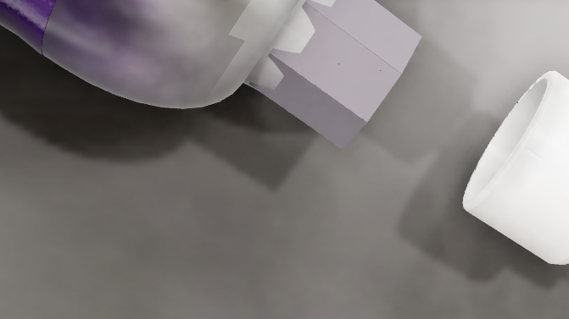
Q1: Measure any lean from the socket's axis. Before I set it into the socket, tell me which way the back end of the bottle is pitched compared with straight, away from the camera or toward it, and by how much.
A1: Toward the camera by 4.5°
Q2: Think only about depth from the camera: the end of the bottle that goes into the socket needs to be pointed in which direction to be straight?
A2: Toward the camera
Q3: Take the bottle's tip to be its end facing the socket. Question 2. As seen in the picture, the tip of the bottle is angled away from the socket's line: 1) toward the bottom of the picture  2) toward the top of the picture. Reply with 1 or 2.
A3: 1
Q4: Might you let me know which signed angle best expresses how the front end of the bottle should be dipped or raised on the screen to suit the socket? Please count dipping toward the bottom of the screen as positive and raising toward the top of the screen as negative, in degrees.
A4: -2.8°
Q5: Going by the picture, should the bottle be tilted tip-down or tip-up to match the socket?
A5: tip-up
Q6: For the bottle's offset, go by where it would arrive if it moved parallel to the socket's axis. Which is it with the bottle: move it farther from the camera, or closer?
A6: Move it farther from the camera, 6.9 mm.
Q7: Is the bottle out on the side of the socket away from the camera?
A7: No
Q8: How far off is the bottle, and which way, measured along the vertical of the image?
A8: 4.5 mm toward the bottom
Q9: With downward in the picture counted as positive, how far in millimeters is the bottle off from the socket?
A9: +4.5 mm
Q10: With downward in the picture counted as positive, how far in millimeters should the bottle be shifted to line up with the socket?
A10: -4.5 mm
